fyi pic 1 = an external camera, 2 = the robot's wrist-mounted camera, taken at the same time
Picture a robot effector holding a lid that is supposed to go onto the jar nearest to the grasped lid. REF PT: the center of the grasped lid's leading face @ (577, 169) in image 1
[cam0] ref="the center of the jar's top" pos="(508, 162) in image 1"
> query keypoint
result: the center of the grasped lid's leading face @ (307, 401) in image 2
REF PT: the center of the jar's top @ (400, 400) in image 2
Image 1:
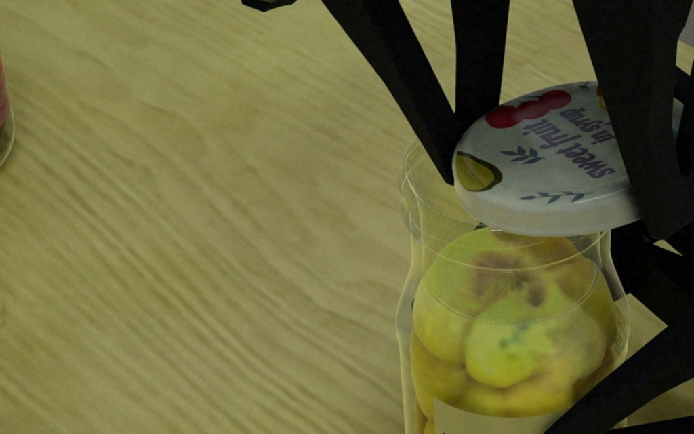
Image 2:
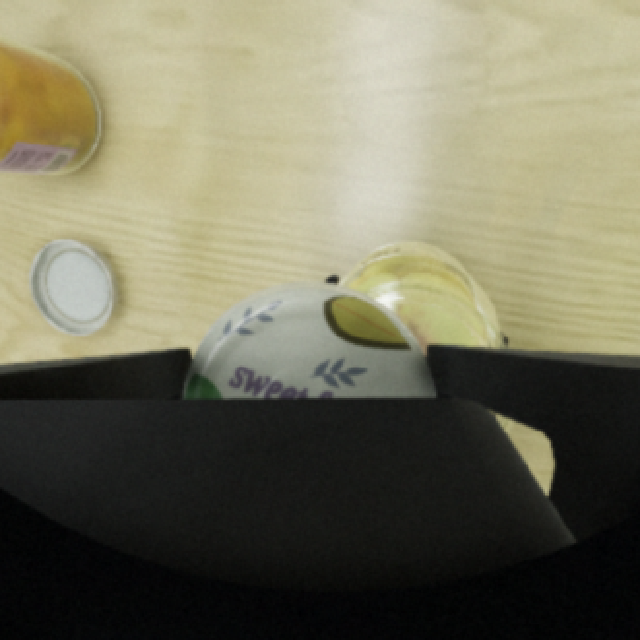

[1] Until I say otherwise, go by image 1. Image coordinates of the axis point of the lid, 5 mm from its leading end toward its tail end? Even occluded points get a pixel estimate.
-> (574, 151)

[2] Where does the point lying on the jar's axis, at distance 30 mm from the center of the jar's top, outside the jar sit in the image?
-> (506, 62)

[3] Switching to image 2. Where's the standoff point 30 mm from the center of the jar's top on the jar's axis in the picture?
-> (397, 458)

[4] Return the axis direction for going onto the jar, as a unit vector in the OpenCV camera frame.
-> [0.26, -0.28, 0.92]

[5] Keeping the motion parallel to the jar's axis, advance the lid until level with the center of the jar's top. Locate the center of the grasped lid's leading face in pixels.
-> (313, 389)

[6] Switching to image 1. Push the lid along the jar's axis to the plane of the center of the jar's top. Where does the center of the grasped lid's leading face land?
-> (577, 197)

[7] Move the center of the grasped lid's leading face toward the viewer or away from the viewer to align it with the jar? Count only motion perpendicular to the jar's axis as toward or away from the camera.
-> Away

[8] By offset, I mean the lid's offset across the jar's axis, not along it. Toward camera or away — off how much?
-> 14 mm toward the camera.

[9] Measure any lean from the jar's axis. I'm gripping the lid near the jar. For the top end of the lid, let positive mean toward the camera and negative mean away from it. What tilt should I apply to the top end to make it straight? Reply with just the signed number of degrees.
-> 6

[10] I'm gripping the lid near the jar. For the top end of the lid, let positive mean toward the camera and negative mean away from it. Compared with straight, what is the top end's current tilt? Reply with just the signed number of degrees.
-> -6

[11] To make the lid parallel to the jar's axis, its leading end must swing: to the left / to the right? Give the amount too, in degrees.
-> Left, 8°

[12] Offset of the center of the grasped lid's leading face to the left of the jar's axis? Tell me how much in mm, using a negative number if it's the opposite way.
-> -17

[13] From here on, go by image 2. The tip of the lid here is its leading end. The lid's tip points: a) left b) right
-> a
